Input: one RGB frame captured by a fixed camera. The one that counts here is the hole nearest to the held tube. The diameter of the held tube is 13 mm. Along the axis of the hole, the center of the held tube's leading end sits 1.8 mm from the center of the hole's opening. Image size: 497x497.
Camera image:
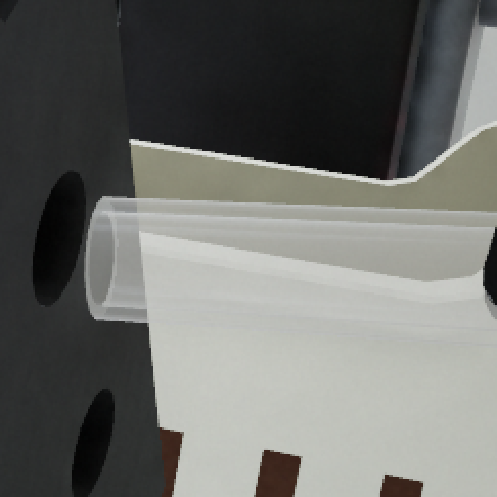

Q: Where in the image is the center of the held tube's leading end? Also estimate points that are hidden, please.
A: (101, 258)
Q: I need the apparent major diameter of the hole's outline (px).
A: 139 px
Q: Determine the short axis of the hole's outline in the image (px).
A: 45 px
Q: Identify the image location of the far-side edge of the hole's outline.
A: (81, 243)
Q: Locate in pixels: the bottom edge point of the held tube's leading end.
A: (97, 320)
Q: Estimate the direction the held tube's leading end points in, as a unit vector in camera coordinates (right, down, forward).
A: [-0.93, -0.06, 0.37]
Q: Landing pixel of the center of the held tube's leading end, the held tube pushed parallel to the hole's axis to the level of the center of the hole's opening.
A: (85, 255)
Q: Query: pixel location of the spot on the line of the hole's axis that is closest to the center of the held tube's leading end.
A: (76, 242)
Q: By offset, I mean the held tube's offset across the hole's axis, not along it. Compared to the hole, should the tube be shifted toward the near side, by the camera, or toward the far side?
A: Toward the near side, 9.4 mm.
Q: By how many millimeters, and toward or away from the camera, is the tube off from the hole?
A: 9.4 mm away from the camera.
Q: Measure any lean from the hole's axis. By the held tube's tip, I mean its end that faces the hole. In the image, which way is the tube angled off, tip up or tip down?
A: Tip down
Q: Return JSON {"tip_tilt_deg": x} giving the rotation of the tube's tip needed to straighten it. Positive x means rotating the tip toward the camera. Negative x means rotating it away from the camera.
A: {"tip_tilt_deg": -2}
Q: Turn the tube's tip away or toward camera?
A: away
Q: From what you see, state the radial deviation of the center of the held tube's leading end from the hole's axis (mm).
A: 9.4 mm
